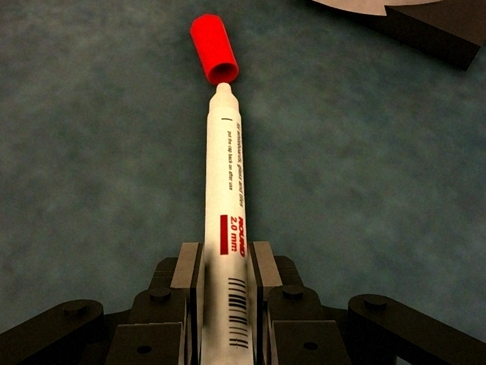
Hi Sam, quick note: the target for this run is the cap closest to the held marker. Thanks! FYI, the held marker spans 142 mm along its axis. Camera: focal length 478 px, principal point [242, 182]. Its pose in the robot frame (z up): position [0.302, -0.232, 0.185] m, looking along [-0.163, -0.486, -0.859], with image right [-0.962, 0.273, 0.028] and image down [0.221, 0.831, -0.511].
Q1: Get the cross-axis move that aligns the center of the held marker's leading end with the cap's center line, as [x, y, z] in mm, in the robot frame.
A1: [-0.1, 0.0, 2.3]
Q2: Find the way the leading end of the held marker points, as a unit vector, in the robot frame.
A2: [-0.24, -0.96, -0.15]
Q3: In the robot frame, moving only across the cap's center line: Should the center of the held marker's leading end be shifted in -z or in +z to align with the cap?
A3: +z
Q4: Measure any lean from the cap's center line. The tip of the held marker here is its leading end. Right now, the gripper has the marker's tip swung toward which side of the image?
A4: Right
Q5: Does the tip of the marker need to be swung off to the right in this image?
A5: No.
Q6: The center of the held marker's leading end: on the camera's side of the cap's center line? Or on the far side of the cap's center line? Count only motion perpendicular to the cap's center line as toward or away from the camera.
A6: Far side
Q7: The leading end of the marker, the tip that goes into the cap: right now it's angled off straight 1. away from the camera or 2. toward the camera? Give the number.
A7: 1
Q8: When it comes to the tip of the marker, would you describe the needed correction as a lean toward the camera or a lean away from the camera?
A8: Toward
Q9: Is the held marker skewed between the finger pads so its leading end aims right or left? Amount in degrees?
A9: 0°
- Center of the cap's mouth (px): [222, 73]
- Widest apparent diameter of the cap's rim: 29 px
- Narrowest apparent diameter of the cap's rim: 20 px
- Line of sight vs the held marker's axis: 39°
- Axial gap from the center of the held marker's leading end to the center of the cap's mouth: 1.5 mm
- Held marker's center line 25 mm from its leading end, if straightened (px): [237, 121]
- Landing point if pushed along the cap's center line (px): [222, 77]
